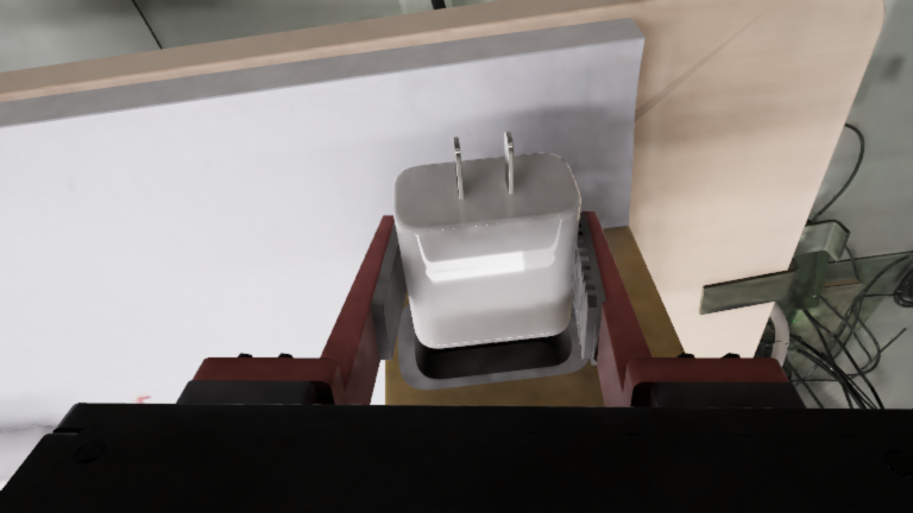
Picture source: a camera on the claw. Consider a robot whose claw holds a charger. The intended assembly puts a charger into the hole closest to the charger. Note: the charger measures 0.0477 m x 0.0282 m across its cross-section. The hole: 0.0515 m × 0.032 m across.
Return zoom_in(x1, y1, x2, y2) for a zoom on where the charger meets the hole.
zoom_in(310, 20, 740, 450)
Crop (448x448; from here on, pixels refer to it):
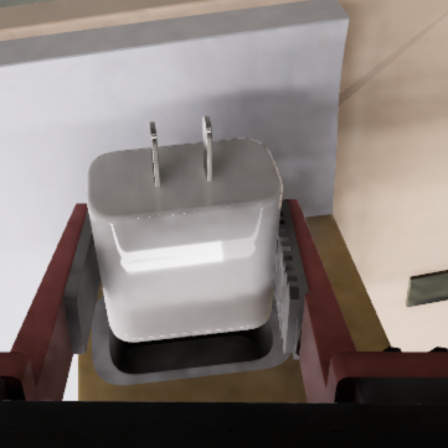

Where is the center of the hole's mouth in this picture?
(188, 326)

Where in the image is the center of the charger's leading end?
(187, 303)

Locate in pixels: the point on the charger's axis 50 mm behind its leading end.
(181, 169)

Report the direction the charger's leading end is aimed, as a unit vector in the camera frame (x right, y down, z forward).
[0.07, 0.72, 0.69]

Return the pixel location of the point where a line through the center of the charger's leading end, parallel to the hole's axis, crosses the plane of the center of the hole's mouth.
(189, 335)

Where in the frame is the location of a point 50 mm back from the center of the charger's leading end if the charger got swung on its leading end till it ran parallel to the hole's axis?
(179, 171)

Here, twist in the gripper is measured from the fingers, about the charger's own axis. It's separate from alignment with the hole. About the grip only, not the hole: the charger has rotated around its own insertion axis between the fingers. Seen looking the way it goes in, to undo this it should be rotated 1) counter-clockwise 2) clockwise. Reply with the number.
2

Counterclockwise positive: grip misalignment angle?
+8°

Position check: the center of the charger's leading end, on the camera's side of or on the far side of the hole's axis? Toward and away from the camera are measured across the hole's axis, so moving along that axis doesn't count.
camera's side

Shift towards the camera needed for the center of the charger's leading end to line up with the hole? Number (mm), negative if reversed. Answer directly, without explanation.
-3.5
